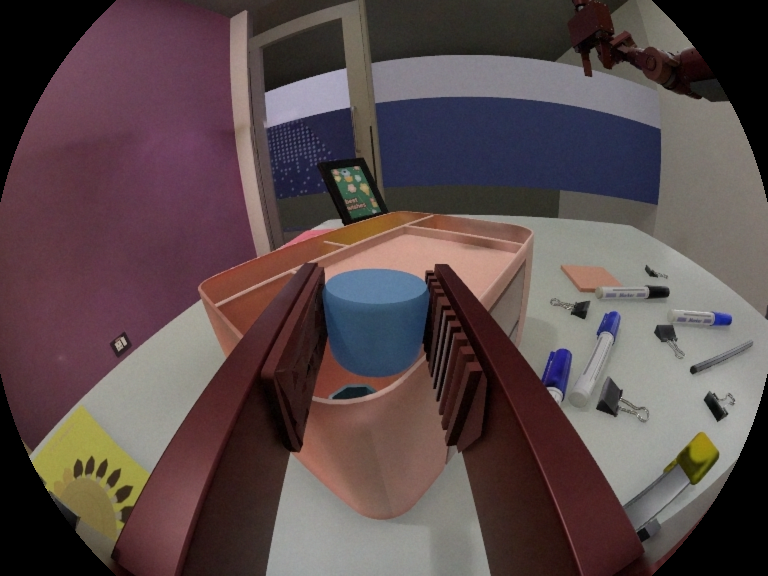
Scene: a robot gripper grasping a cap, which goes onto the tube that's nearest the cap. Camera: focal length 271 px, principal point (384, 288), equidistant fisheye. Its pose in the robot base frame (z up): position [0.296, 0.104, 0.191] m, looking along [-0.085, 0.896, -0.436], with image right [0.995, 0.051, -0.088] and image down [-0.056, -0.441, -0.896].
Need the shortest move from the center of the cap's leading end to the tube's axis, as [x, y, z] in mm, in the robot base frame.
[-9.6, -1.6, 0.0]
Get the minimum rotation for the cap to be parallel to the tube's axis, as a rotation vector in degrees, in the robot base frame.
[6, -6, 0]
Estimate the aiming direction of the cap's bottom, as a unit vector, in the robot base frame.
[-0.10, -0.10, -0.99]
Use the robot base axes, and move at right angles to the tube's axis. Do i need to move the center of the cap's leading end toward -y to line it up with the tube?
Yes
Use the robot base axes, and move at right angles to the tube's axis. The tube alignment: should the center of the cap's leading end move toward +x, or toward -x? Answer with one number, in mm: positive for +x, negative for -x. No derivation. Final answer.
-9.6
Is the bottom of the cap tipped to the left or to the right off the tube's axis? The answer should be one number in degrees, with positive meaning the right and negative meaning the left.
-7
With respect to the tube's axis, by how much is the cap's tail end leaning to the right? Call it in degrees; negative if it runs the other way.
+7
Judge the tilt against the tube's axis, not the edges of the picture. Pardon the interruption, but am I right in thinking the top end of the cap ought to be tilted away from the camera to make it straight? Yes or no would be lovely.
No
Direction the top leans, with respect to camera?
Away from the camera.
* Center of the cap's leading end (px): (375, 351)
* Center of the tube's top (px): (354, 404)
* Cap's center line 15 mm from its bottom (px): (376, 304)
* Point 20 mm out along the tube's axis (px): (343, 361)
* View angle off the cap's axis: 56°
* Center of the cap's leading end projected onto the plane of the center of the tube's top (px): (382, 400)
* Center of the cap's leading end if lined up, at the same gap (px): (342, 355)
